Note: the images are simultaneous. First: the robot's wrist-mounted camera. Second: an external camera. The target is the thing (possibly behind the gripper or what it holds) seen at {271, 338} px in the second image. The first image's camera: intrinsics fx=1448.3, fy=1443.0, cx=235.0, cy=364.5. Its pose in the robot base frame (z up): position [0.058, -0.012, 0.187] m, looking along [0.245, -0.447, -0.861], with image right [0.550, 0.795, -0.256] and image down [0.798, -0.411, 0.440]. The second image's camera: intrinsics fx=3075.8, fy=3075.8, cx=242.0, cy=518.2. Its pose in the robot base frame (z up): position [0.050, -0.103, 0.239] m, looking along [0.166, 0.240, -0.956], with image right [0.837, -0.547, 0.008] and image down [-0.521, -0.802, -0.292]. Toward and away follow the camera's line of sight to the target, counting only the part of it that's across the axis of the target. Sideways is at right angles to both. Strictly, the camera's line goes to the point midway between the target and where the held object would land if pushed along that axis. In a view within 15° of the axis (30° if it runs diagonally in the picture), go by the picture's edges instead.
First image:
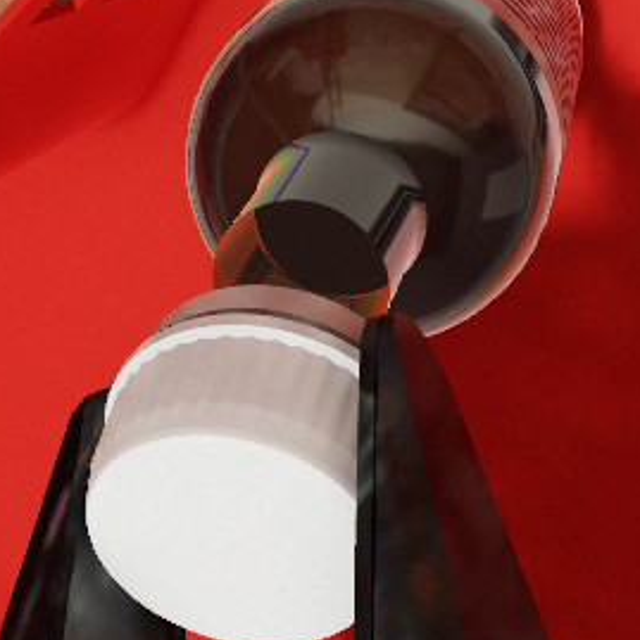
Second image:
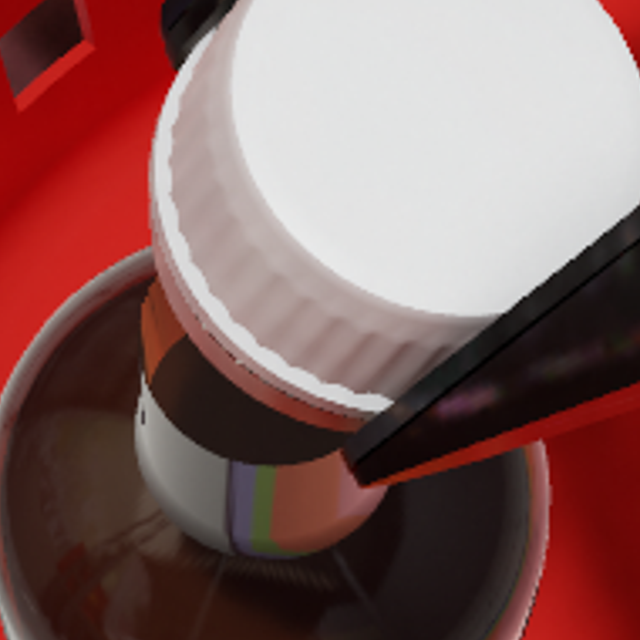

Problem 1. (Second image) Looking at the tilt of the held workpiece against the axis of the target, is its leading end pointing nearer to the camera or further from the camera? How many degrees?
nearer, 2 degrees
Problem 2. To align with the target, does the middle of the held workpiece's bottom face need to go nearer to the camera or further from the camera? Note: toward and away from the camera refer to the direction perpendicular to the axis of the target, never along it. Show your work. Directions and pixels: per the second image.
The second image: leading end at (352, 237), target at (271, 338)
The first image: leading end at (279, 397), target at (299, 285)
Let g be the gap along the axis, d the offset away from the second image's camera, and s the offset to the right in the second image
s ≈ 3.8 mm
In the second image it looks 5.2 mm out along the axis: 0.35 g + 0.94 d - 0.03 s = 5.2
In the first image it looks 7.9 mm out along the axis: 0.45 g - 0.34 d + 0.83 s = 7.9
Solving: g = 11.6 mm, d = 1.3 mm
=> nearer
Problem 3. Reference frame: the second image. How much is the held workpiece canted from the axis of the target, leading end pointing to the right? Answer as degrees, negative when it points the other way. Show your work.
Leading end at (352, 237)
10 mm back along its center line: (411, 155)
If it were straight, that would be at (361, 156)
The difference has a component of 49.8 px to the right
At about 21.27 px/mm, that's 49.8 / 21.27 = 2.3 mm
Its back end leans asin(2.3 / 10) = 13° that way, so its leading end points to the left
=> -13
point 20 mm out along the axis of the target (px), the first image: (235, 401)
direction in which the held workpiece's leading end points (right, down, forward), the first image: [0.23, -0.64, 0.73]
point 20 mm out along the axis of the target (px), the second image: (278, 191)
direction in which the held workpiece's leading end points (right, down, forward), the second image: [-0.24, 0.30, 0.92]
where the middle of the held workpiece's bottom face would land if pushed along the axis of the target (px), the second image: (343, 319)
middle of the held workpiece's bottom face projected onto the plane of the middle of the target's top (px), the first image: (313, 330)
